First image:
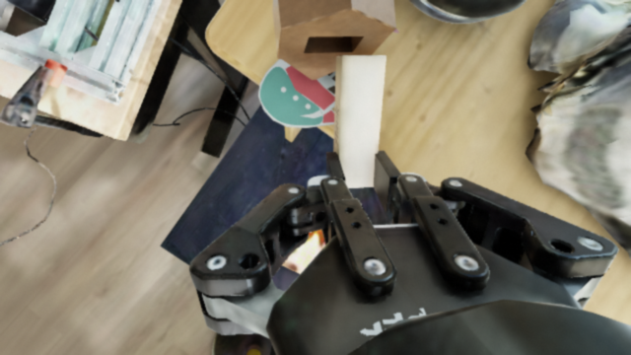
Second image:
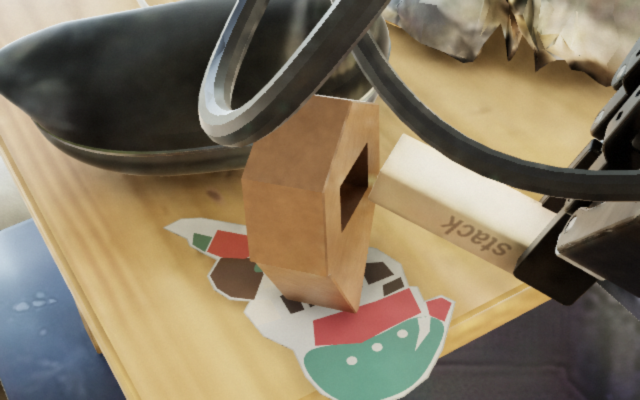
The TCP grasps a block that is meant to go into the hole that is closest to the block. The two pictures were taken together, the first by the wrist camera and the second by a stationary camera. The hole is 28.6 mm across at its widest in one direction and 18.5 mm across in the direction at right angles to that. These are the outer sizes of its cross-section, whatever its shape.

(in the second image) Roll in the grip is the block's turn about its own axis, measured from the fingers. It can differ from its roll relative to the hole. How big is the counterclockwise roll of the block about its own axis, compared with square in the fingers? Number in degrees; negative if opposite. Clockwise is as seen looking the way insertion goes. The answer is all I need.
-6

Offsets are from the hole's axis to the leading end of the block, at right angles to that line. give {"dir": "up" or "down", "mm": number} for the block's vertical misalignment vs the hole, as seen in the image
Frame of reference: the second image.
{"dir": "up", "mm": 8.7}

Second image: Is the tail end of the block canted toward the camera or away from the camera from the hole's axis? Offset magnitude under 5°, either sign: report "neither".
away

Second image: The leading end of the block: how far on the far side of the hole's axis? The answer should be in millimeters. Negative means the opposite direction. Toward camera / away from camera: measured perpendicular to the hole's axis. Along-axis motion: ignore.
+12.2

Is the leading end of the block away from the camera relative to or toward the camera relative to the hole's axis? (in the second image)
away

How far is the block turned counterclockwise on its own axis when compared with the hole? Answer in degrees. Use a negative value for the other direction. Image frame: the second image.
+3

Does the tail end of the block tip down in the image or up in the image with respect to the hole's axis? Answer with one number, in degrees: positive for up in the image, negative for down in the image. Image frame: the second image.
-18
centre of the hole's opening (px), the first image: (332, 45)
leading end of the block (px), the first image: (360, 55)
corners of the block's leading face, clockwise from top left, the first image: (335, 56), (341, 55), (386, 55), (377, 56)
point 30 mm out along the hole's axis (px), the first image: (337, 102)
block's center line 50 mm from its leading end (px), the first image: (355, 145)
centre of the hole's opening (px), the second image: (354, 186)
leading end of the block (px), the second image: (385, 165)
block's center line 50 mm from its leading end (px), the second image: (517, 233)
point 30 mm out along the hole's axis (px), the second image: (442, 202)
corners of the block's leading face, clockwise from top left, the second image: (403, 132), (390, 160), (366, 200), (379, 171)
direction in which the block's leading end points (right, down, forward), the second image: [-0.88, -0.46, 0.10]
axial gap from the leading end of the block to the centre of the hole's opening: 6.0 mm
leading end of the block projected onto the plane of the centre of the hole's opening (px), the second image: (368, 163)
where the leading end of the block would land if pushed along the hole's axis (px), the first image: (359, 44)
